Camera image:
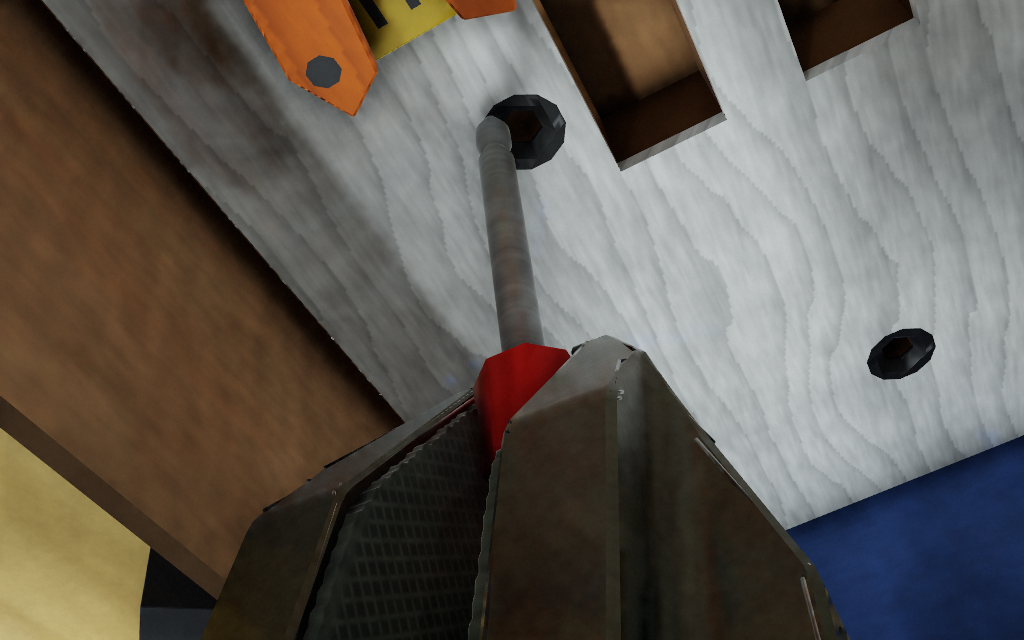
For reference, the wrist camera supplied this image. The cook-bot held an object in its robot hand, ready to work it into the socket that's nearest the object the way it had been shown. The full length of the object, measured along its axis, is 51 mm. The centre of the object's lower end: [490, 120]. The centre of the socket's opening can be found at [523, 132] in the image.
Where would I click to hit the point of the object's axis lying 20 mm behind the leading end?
[506, 231]
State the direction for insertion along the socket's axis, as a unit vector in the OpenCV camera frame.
[-0.12, -0.64, 0.76]
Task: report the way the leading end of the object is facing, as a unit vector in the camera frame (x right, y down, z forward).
[-0.10, -0.70, 0.71]
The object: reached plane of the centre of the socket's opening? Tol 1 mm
yes
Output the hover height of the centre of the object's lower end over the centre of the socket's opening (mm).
0.8
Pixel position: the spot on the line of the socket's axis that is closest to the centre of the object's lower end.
[524, 136]
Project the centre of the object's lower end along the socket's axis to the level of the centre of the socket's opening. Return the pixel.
[489, 117]
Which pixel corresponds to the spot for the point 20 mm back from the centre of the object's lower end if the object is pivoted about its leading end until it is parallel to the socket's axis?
[511, 218]
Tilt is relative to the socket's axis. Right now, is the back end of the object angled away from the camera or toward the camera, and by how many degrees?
Away from the camera, 4.1 degrees
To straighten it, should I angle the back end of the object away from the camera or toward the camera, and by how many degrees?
Toward the camera, 4.1 degrees
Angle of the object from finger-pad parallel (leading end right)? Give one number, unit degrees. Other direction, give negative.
-2.4
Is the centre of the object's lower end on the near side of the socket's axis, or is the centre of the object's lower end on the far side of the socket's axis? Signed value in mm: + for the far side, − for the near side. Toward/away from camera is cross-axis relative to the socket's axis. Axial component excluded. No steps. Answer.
-3.1
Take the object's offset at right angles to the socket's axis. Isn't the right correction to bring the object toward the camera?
No
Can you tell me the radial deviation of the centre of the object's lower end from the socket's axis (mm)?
4.6
